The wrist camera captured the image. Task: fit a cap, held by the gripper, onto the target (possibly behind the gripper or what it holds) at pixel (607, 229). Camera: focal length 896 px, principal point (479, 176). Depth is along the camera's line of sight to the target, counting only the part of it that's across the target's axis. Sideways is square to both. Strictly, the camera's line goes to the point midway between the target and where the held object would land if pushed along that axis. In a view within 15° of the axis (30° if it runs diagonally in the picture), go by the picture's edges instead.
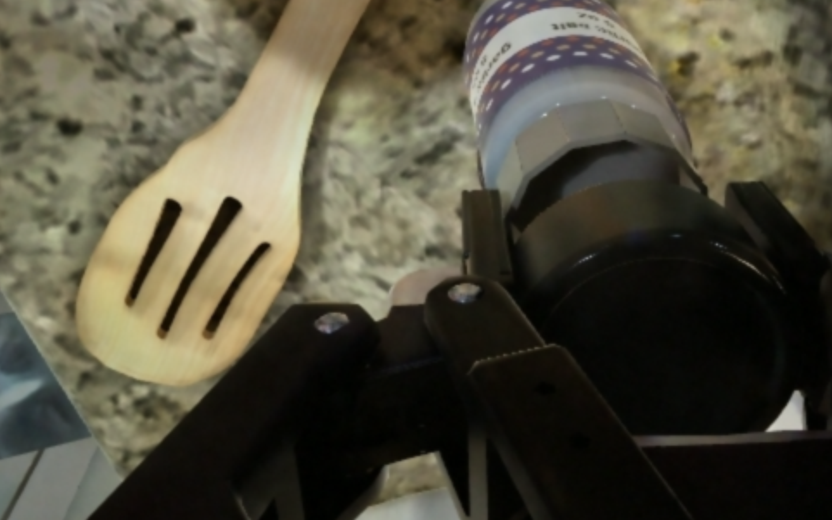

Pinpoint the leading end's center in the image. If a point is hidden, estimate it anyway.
(628, 295)

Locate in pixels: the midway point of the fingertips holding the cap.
(608, 229)

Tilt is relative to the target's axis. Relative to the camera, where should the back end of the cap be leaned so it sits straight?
Away from the camera

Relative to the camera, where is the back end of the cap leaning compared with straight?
Toward the camera

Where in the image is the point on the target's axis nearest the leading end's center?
(626, 279)

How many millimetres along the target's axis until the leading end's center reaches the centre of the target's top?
17.2 mm

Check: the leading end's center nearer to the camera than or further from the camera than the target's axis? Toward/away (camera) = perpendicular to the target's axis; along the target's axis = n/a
Further

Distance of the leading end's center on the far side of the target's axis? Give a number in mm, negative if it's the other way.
3.3

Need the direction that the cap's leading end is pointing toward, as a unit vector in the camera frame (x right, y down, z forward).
[-0.04, -0.39, 0.92]

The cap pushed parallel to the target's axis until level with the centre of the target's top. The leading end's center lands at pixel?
(609, 244)

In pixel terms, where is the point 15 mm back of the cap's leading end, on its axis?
(646, 344)
